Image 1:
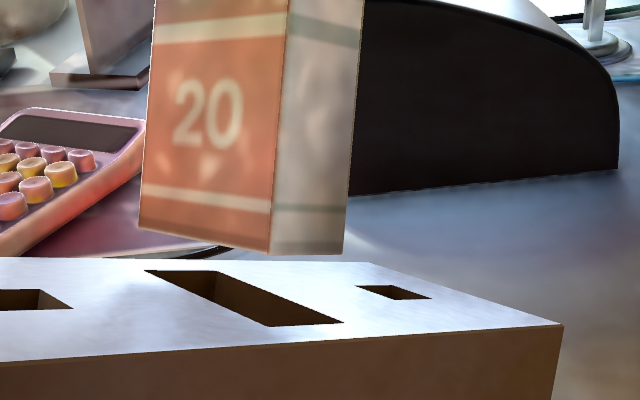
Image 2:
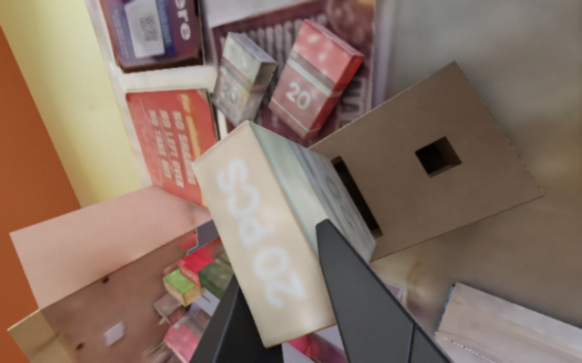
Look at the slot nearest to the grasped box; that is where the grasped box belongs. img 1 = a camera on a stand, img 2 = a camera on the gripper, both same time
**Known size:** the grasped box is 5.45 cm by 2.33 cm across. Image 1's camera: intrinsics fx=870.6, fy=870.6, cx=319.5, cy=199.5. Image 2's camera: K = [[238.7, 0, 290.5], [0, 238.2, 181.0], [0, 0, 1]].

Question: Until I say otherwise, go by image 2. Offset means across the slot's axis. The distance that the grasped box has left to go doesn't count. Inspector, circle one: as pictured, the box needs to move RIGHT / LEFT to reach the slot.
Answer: Right

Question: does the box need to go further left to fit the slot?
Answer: no

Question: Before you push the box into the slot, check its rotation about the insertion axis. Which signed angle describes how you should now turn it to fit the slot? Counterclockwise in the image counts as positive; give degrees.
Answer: -2°

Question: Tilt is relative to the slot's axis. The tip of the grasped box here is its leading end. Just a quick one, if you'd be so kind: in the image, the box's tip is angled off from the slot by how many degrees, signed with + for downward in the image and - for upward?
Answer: +4°

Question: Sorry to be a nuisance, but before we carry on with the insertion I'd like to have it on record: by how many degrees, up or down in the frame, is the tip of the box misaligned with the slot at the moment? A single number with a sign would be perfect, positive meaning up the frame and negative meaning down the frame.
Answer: -4°

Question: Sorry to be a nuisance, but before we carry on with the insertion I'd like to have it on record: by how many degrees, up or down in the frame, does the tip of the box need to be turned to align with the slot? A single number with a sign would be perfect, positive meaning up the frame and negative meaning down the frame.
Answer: +4°

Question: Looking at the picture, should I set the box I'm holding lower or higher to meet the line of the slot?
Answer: higher

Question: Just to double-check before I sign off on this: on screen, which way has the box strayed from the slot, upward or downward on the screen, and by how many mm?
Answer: Downward, 2.0 mm

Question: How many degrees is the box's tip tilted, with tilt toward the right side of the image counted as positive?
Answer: 3°

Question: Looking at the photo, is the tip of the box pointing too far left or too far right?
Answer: It's pointing too far right.

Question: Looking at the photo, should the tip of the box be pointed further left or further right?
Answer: It should be pointed further left.
